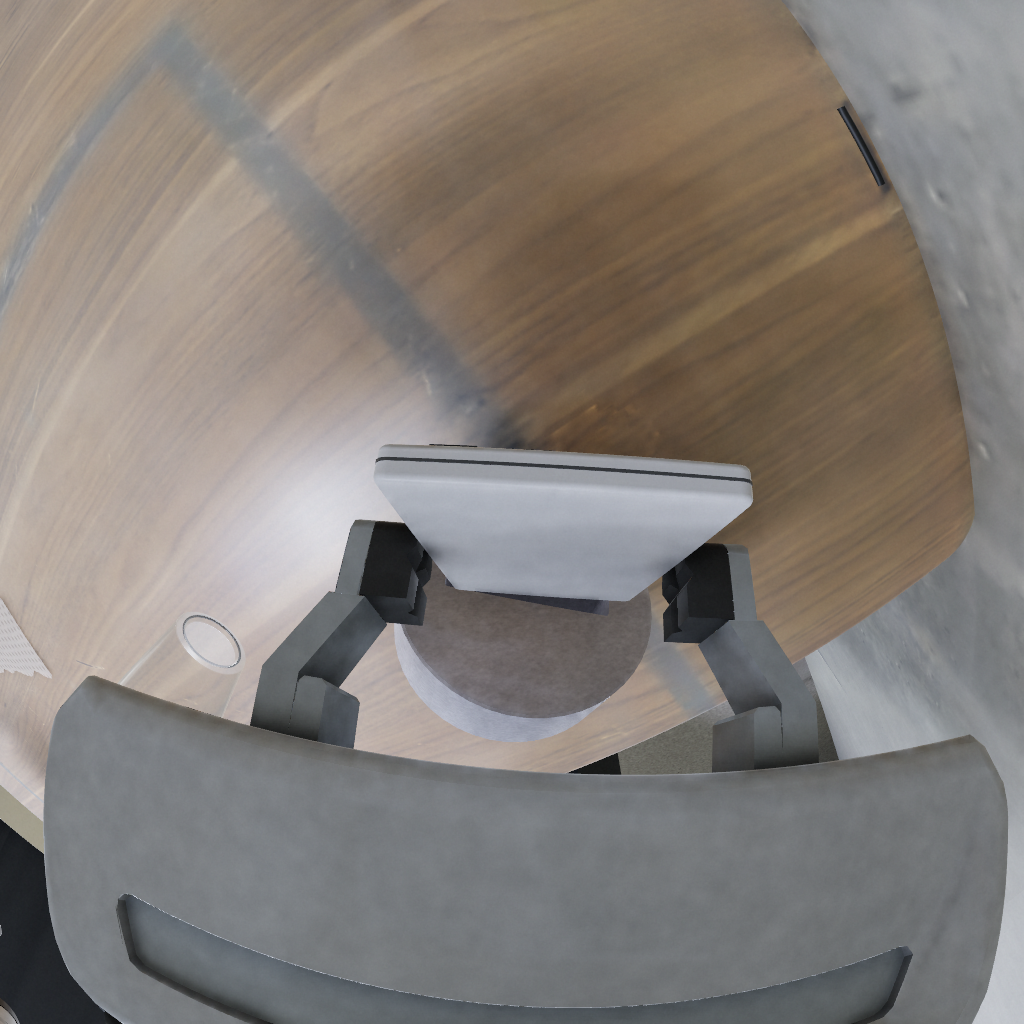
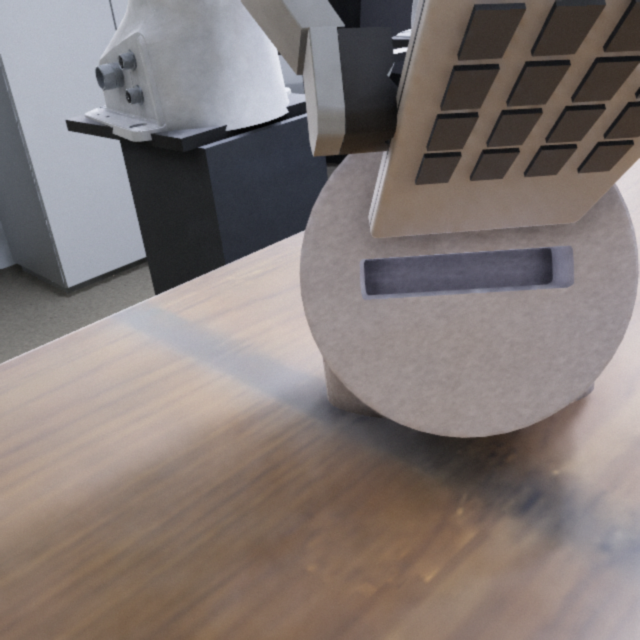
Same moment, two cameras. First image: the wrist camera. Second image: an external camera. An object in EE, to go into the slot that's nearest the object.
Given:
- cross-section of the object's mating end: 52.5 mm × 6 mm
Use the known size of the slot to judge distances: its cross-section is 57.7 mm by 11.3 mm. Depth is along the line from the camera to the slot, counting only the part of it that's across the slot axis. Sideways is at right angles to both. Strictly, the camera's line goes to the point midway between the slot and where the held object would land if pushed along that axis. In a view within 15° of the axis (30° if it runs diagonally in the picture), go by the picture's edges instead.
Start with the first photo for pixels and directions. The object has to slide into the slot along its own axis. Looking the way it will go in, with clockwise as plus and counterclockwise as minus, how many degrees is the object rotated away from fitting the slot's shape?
-3°
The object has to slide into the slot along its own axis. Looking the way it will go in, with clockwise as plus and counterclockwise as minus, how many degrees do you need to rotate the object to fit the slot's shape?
+3°
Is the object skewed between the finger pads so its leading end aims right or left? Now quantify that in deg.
Left, 1°
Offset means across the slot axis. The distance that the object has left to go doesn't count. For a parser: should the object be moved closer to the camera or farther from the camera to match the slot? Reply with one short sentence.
It should be moved farther from the camera.
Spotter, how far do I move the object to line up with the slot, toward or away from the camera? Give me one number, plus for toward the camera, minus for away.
-12.5 mm
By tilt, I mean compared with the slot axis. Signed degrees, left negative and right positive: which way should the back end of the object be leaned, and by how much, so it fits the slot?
+3°
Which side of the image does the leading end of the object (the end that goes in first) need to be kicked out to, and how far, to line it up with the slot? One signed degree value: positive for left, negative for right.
3°
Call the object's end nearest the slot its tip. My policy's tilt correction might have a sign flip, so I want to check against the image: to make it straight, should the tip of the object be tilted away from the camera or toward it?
The tip should be tilted toward the camera.
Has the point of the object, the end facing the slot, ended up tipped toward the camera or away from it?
Away from it
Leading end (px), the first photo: (541, 587)
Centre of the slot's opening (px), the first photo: (529, 587)
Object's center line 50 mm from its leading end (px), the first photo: (555, 536)
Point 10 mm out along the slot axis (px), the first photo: (537, 572)
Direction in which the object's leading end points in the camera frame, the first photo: [0.00, 0.34, 0.94]
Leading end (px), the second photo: (474, 221)
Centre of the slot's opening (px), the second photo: (465, 273)
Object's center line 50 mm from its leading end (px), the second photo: (541, 106)
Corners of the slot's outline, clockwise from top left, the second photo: (358, 259), (573, 245), (574, 287), (361, 300)
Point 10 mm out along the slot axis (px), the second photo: (468, 273)
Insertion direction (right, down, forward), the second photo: [0.10, -0.08, 0.99]
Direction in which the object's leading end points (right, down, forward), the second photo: [-0.04, 0.28, 0.96]
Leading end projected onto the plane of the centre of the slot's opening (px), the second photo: (465, 225)
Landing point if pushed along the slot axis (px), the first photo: (524, 620)
